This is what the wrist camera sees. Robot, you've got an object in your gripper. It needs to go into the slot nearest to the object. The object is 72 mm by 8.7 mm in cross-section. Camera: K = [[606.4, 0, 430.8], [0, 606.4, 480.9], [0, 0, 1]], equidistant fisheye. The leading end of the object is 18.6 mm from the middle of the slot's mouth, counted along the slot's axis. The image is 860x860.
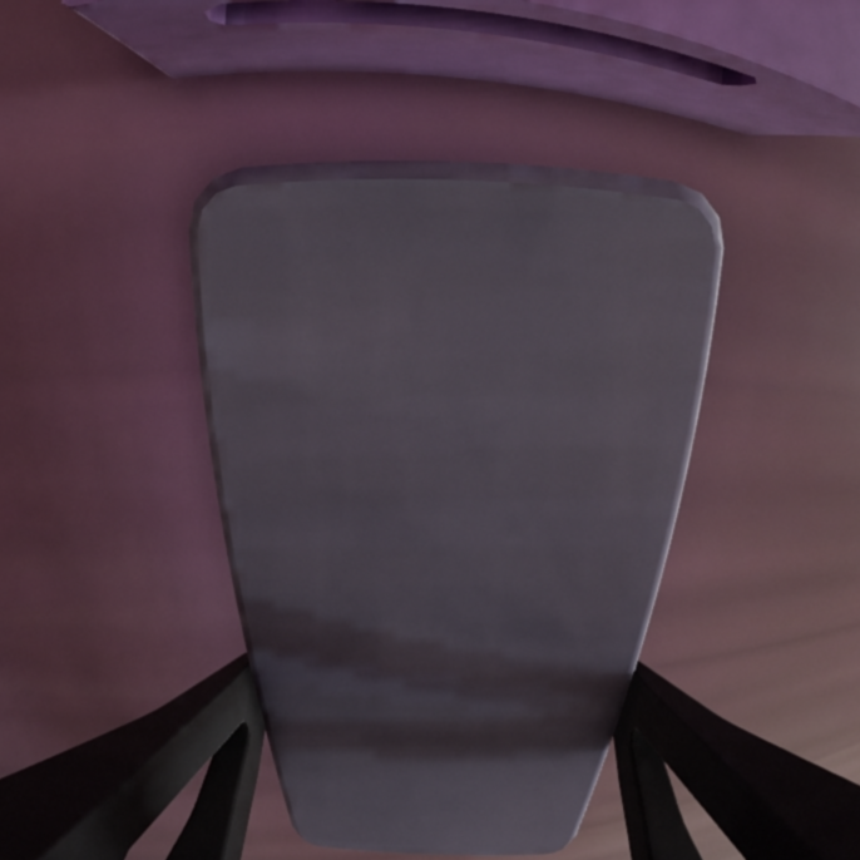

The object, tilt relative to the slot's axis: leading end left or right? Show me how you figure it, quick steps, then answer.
Leading end at [459, 162]
50 mm back along its center line: [448, 508]
If it were straight, that would be at [438, 507]
The difference has a component of 9.9 px right
At about 6.56 px/mm, that's 9.9 / 6.56 = 1.5 mm
Its rear end leans asin(1.5 / 50) = 2° that way, so its leading end points left
=> left
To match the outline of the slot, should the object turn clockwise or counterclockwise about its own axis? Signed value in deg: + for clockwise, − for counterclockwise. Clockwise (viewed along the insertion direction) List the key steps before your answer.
Across its leading end, its midline runs from [215, 170] to [700, 186]
Matched to the slot, that would run from [201, 169] to [679, 185]
So it's rolled about 12° counterclockwise
=> 12
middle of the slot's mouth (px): [509, 26]
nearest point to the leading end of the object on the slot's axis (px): [501, 164]
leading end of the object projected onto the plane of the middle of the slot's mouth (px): [467, 26]
